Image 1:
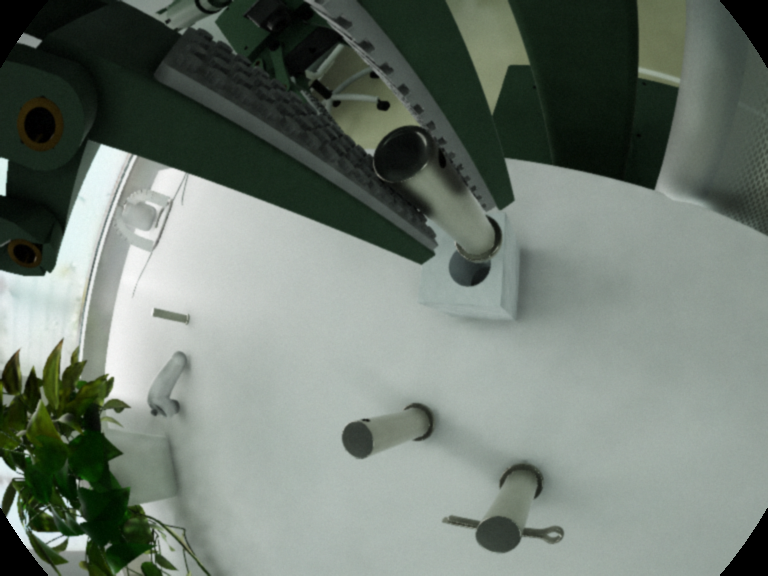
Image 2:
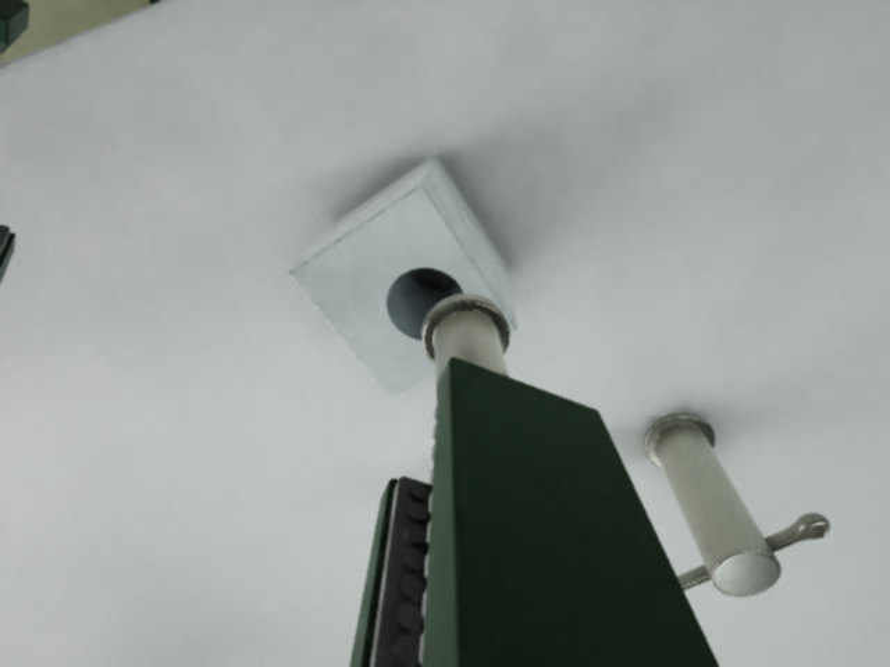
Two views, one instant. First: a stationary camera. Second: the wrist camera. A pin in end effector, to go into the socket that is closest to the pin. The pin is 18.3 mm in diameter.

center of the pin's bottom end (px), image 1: (479, 239)
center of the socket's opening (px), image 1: (469, 264)
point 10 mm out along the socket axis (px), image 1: (462, 258)
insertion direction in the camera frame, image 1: [0.54, 0.23, 0.81]
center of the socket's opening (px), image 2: (426, 305)
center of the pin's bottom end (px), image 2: (465, 331)
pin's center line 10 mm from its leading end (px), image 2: (468, 356)
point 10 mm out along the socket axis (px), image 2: (422, 321)
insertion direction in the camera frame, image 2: [0.06, -0.44, 0.89]
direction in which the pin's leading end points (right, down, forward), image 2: [-0.04, -0.50, 0.87]
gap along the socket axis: 3.1 cm
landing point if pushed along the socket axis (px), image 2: (468, 279)
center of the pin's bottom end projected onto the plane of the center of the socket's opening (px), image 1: (496, 264)

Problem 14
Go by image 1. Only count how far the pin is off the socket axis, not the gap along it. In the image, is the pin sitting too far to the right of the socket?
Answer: Yes

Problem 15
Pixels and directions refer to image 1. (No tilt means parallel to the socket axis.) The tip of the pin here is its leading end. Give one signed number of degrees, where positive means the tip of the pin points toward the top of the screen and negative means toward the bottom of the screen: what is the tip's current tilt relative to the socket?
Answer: 6

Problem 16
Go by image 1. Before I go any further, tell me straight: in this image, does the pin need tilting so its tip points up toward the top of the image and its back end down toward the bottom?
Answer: No

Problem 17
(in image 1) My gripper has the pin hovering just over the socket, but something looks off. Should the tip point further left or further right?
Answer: Further right.

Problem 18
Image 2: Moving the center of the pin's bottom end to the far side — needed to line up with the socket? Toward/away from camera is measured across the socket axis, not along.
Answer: yes

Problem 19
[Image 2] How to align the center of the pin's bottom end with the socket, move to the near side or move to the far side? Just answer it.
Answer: far side
